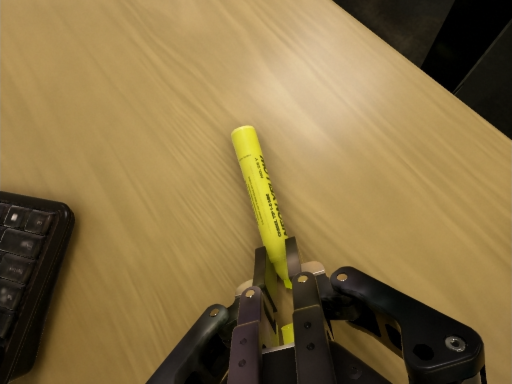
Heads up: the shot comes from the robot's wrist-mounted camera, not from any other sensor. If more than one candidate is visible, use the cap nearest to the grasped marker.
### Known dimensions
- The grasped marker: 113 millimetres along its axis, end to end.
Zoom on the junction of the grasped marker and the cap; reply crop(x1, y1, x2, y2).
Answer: crop(240, 240, 350, 350)
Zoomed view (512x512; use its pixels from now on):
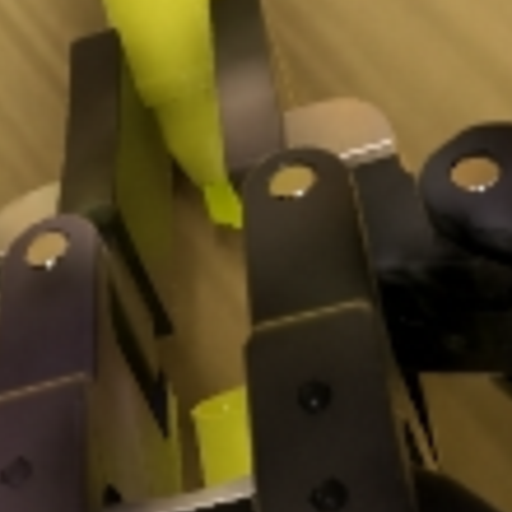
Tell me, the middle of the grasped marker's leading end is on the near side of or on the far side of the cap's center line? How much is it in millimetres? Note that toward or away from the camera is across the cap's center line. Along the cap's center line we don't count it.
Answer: Hard to tell from this view: probably between 5.0 mm to the near side and 7.0 mm to the far side. I'd look again from closer, or from another side.
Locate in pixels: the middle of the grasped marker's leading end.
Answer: [242, 231]
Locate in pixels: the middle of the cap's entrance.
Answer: [246, 397]
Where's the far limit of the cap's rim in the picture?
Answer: [244, 387]
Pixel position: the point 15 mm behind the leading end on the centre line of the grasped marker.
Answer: [209, 122]
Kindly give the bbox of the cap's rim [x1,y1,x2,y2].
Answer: [198, 381, 294, 414]
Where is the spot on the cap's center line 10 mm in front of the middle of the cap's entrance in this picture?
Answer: [224, 318]
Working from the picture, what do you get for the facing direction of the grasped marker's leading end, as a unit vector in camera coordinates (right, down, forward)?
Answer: [0.28, 0.94, -0.20]
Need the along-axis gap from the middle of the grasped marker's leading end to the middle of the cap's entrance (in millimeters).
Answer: 19.9
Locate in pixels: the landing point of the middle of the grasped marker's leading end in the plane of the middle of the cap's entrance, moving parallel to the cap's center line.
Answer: [285, 384]
